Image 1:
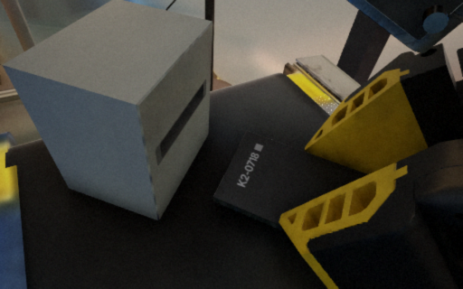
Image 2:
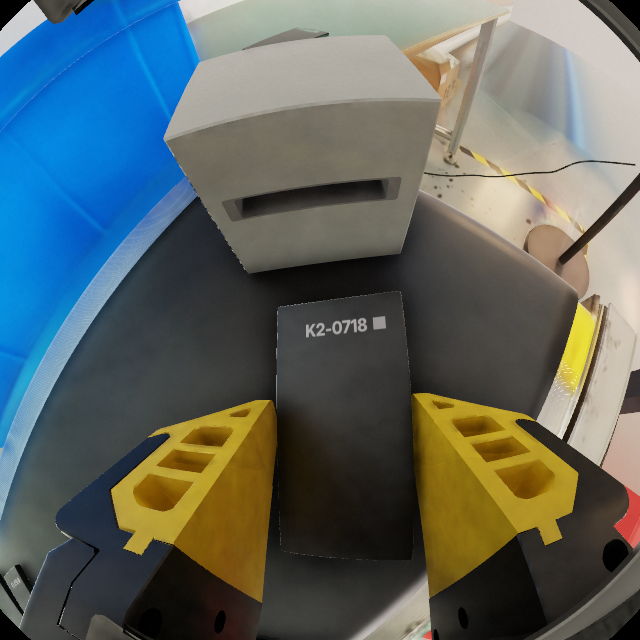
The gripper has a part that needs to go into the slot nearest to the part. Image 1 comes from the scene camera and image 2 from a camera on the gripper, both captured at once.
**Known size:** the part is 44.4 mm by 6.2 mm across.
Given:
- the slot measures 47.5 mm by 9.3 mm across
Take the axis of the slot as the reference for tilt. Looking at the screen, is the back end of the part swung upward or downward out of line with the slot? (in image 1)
downward
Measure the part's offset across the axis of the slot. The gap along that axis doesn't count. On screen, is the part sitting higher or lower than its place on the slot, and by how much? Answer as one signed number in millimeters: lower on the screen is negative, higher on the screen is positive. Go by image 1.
-15.5 mm
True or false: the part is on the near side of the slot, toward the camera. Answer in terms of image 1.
False
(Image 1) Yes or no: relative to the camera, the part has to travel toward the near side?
Yes
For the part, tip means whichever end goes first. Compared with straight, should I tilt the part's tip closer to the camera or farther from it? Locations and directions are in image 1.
Closer to the camera.
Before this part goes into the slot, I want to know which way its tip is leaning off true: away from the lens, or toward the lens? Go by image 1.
Away from the lens
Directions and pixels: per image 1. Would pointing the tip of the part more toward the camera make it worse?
No
